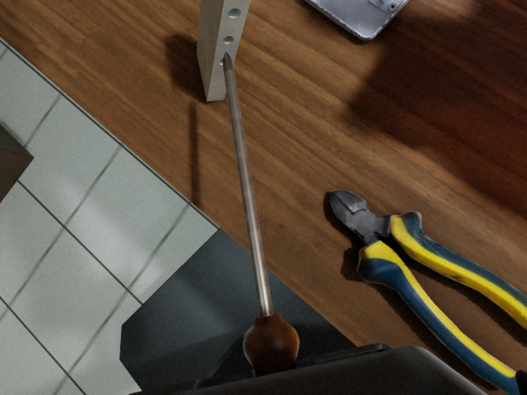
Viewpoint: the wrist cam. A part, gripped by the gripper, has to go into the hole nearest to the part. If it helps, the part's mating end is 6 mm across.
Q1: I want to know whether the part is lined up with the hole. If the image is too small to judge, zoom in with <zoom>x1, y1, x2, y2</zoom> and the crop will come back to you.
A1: <zoom>170, 10, 270, 110</zoom>
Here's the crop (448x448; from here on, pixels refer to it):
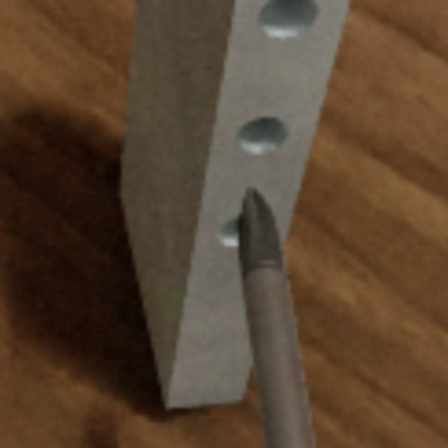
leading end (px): (250, 189)
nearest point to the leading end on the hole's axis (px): (271, 177)
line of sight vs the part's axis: 47°
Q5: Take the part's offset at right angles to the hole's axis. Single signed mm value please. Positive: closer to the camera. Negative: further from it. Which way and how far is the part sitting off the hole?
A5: -2
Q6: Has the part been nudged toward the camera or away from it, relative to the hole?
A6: Away from it
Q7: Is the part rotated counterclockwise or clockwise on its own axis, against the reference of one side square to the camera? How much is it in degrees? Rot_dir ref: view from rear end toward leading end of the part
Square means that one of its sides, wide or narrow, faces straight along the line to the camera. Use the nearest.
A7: Hard to tell from this view: somewhere between 30° clockwise and 0°. I'd look again from closer, or from another side.
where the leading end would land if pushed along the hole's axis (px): (240, 147)
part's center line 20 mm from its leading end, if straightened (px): (282, 332)
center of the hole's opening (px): (262, 135)
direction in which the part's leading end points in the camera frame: [-0.16, -0.93, 0.32]
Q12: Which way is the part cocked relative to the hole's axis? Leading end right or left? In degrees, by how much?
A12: 3° right
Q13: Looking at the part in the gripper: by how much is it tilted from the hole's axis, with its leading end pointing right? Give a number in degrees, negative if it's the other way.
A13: 3
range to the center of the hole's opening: 21.0 cm
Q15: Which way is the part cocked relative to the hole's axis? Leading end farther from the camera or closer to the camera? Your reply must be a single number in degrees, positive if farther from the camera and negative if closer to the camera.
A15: 11
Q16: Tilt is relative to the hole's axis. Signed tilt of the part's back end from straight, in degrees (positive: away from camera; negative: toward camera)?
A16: -11°
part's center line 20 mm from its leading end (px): (269, 317)
